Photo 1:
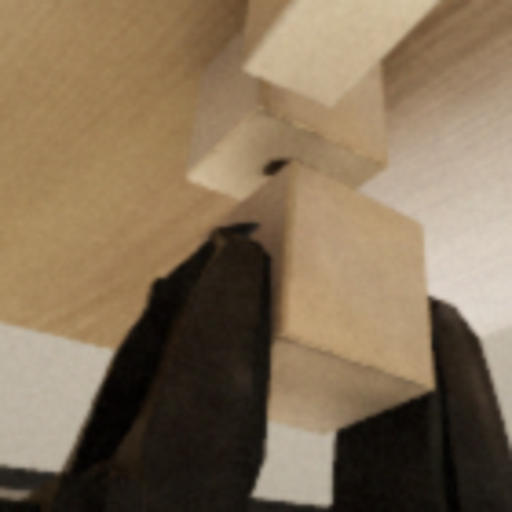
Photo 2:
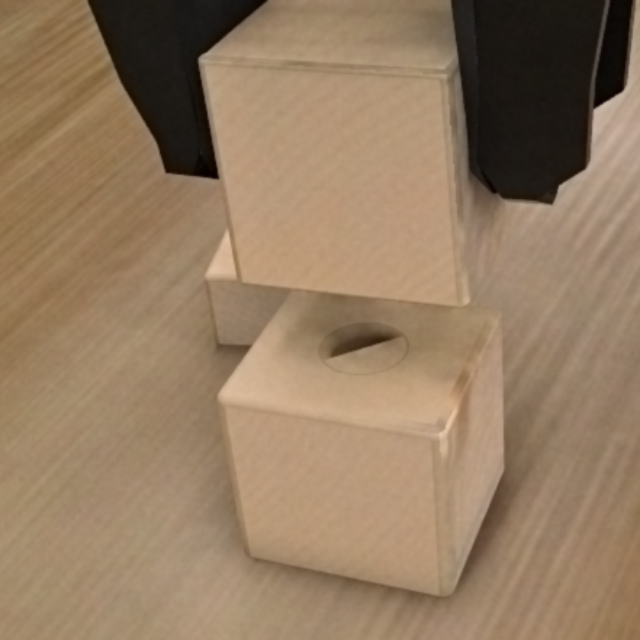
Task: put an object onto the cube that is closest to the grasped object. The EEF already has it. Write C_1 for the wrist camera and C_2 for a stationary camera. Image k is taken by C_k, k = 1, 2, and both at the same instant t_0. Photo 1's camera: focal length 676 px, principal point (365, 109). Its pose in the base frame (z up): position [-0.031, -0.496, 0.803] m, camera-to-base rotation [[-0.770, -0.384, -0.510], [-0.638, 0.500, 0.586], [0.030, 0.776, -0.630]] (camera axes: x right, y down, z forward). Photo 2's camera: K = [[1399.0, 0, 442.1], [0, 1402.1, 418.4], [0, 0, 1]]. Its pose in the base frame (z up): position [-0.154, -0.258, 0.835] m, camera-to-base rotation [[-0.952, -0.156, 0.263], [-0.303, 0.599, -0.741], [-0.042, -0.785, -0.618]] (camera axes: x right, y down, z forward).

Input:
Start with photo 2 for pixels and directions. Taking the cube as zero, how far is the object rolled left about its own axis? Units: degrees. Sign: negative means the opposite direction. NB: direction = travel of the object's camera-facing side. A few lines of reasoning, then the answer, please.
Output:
Across its leading end, its midline runs from (282, 229) to (503, 251)
Matched to the cube, that would run from (281, 230) to (504, 250)
So it's rolled about 1° left
Answer: 1

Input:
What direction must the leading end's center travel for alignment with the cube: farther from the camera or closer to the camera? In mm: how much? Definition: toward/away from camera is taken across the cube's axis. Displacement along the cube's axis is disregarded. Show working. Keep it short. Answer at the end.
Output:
Photo 2: leading end at (390, 240), cube at (364, 348)
Photo 1: leading end at (312, 229), cube at (287, 174)
Let g be the gap along the axis, d the offset away from photo 2's camera, and s the offset to the right in photo 2
s ≈ 4.6 mm
In photo 2 it looks 13.6 mm out along the axis: 0.82 g + 0.57 d - 0.01 s = 13.6
In photo 1 it looks 9.9 mm out along the axis: 0.83 g - 0.54 d + 0.1 s = 9.9
Solving: g = 13.9 mm, d = 3.9 mm
Answer: 3.9 mm closer

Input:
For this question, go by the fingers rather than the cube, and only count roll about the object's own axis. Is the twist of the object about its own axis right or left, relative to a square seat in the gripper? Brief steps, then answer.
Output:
Across its leading end, its midline runs from (282, 229) to (503, 251)
Square in the fingers, that would run from (280, 231) to (504, 249)
So it's rolled about 2° left
Answer: left

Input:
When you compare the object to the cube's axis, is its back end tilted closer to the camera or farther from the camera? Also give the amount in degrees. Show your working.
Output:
If it were straight, the object would be seen about 59° from end-on
It's seen about 62° from end-on
Its back end leans 62 - 59 = 3° farther from the camera, so its leading end points closer to the camera
Answer: 3° farther

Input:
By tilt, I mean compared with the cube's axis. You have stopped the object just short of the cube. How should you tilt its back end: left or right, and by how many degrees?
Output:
Right, 2°

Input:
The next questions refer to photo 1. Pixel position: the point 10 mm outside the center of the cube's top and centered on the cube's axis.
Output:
(284, 218)

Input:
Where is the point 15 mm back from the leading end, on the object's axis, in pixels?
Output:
(309, 304)

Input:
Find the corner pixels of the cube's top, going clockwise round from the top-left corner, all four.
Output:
(180, 181), (260, 107), (394, 168), (307, 227)

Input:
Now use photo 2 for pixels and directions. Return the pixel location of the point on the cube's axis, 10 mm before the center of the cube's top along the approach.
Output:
(358, 284)

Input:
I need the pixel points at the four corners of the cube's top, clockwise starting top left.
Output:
(297, 275), (506, 304), (442, 433), (210, 394)

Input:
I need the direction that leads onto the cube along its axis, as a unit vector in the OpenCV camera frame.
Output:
[0.04, 0.79, 0.62]

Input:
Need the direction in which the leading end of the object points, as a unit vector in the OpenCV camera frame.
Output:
[0.08, 0.81, 0.58]

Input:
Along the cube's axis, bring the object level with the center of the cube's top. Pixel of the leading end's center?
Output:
(396, 328)

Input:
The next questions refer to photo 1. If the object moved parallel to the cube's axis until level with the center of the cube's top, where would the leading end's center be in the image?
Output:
(314, 167)

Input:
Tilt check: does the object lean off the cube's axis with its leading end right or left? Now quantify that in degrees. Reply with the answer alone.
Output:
1° right
